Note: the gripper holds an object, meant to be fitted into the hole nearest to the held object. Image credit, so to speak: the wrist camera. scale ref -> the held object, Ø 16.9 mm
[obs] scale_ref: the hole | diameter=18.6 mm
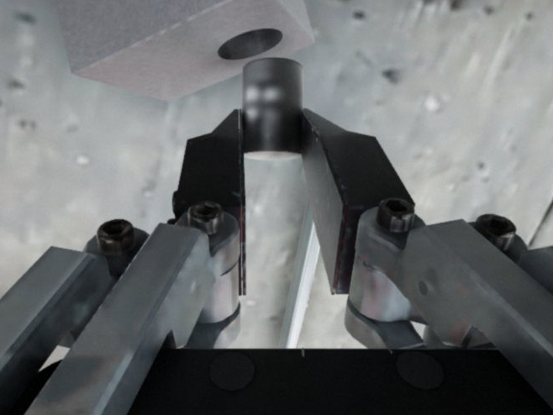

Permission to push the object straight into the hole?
Not yet. Swing the object's back end 15° to the right, pivoting on its leading end. Move the object 0.0044 m to the left and 0.0022 m nearer to the camera. Then slide it straight in.

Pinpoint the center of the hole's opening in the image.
[250, 45]

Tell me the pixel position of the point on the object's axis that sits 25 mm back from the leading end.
[271, 155]

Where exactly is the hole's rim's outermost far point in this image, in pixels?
[253, 56]

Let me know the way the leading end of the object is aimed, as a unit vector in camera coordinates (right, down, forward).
[0.02, -1.00, 0.07]

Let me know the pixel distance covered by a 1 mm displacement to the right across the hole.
3.6

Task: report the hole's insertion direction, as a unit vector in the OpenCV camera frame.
[-0.25, -0.96, 0.09]

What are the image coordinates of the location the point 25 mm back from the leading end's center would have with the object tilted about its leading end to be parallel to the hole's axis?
[296, 152]

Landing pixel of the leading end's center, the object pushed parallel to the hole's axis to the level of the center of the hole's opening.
[266, 43]
